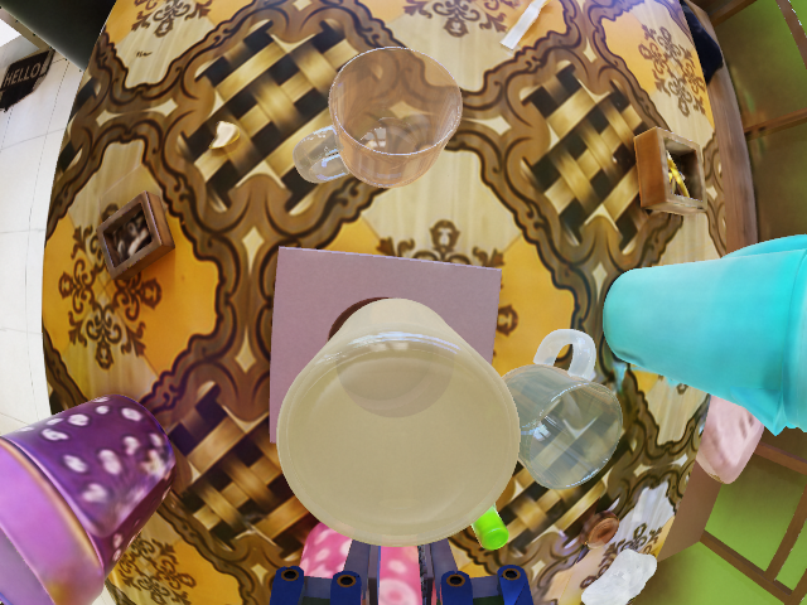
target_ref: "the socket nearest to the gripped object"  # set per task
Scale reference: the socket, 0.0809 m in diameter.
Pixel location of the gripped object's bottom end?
(395, 361)
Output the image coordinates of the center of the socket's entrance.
(382, 355)
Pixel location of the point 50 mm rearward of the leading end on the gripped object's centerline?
(396, 383)
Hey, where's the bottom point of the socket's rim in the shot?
(382, 409)
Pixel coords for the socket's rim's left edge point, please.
(324, 355)
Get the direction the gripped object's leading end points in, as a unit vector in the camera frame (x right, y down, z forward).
[-0.03, -0.05, 1.00]
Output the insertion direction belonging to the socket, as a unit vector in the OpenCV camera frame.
[-0.11, -0.05, 0.99]
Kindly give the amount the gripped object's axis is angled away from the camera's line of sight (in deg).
12°
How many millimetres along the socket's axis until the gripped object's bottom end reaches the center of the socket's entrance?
Hard to tell when looking along the axis: probably 17 to 43 mm. A side view would settle it.
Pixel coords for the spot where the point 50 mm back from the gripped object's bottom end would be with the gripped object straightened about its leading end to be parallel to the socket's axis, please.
(404, 383)
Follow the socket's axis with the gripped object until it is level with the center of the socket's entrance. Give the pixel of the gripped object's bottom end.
(391, 353)
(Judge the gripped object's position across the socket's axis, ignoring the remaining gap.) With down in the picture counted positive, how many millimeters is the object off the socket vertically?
-1.4 mm
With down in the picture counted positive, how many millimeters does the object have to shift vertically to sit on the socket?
1.4 mm
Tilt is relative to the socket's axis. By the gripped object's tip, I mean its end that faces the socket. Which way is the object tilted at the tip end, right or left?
Right
